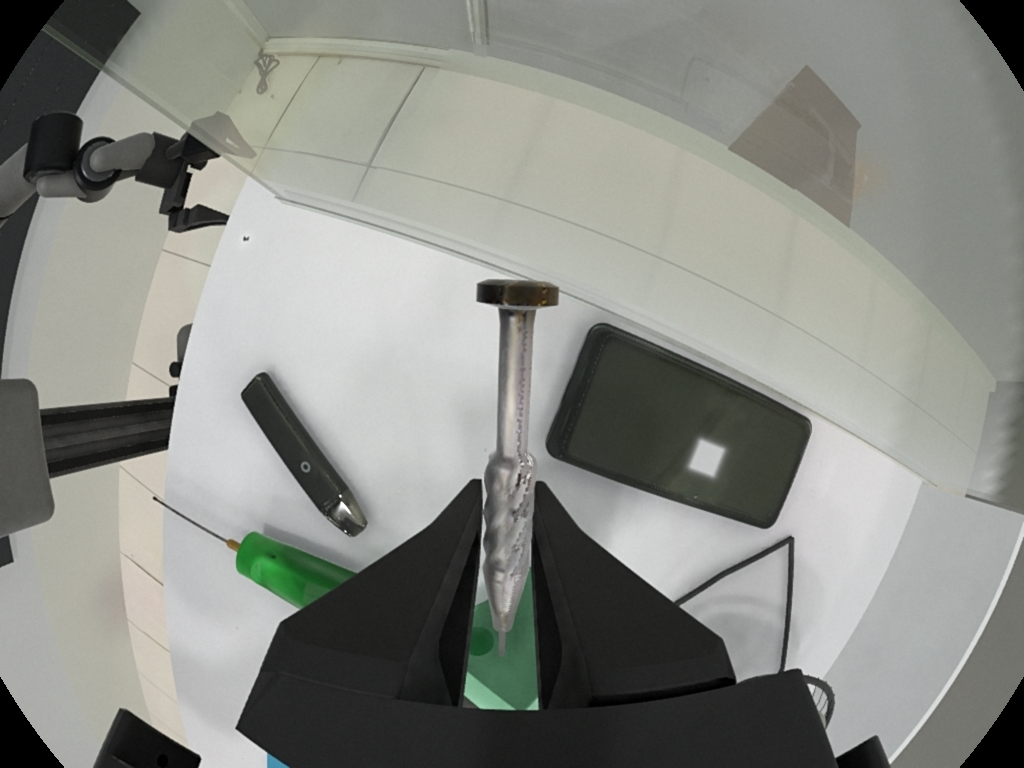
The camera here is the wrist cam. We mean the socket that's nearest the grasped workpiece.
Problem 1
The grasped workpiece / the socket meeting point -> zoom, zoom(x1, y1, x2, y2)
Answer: zoom(420, 550, 570, 700)
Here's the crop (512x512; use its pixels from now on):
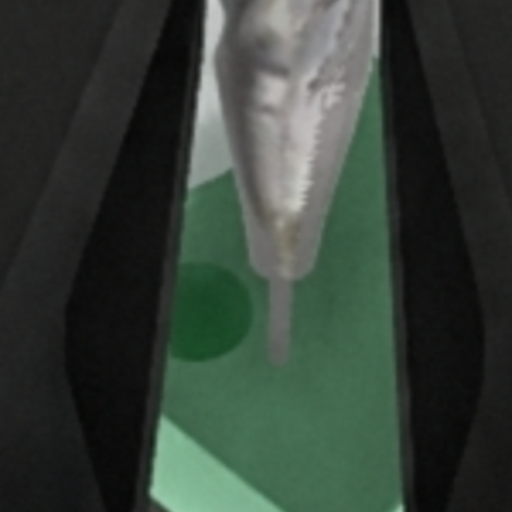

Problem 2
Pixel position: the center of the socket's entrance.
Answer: (195, 310)

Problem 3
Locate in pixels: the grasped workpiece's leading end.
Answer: (278, 358)

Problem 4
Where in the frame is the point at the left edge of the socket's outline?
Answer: (138, 312)

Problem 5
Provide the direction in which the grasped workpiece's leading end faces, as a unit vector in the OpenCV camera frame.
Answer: [-0.04, 0.96, 0.28]

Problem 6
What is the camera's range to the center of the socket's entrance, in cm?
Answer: 16.4 cm

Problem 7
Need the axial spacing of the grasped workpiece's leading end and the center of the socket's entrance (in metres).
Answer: 0.001 m

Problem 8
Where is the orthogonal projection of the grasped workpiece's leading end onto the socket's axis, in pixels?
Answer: (195, 307)

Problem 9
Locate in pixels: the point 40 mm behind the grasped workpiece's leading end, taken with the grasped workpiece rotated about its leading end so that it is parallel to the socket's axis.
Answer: (279, 202)

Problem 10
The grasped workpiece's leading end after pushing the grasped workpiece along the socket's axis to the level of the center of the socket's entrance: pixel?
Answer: (278, 361)

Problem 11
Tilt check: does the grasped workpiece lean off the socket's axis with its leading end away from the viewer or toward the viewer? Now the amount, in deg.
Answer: toward, 15°

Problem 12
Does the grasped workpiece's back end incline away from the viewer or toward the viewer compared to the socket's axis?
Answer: away

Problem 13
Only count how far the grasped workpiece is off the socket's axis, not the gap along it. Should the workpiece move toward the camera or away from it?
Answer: away

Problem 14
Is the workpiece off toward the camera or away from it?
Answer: toward

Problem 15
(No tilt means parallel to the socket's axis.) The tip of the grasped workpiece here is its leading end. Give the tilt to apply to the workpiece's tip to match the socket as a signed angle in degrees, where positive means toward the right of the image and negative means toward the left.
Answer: +2°

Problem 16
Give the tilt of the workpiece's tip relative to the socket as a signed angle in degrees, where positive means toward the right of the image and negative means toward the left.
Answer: -2°

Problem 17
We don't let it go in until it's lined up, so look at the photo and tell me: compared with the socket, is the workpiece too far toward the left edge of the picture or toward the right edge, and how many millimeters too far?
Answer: Toward the right edge, 9 mm

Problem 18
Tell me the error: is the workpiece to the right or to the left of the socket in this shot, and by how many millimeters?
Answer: To the right, 9 millimeters
